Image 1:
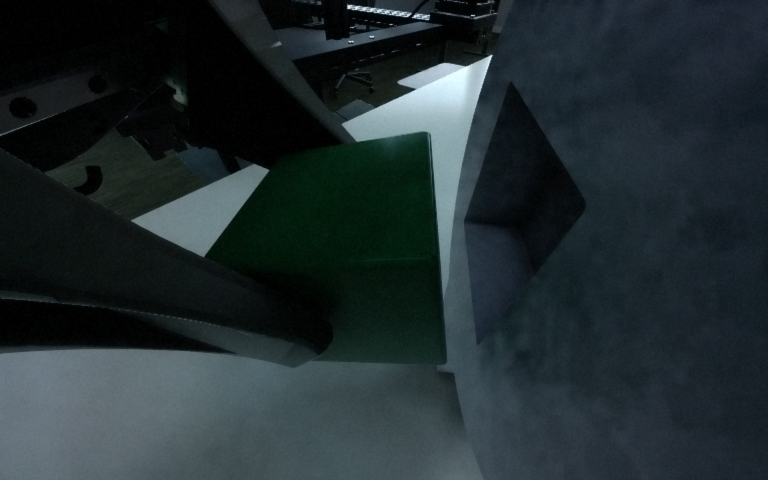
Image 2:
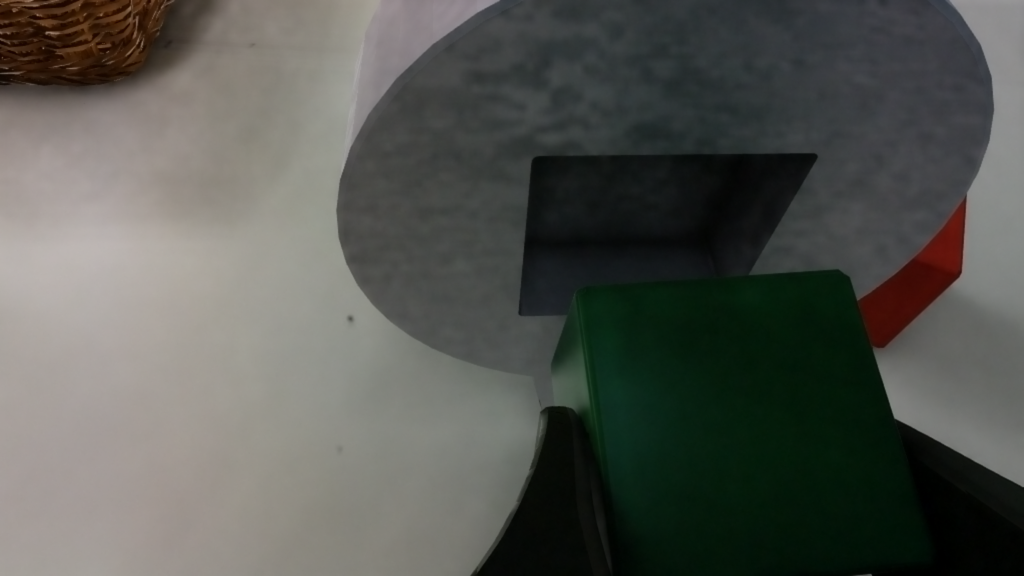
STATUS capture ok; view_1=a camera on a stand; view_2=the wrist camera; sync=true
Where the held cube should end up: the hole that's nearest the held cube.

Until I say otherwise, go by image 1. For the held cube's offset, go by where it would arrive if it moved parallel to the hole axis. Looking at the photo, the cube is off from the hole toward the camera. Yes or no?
No
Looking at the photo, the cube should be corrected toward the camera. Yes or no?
Yes
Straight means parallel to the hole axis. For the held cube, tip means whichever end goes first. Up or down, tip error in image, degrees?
Up 10°
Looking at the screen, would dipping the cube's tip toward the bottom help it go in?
Yes
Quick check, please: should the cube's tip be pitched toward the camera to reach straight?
No
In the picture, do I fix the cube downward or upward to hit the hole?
Fix it upward in the picture.
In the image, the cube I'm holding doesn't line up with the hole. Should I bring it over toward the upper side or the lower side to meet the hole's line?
upper
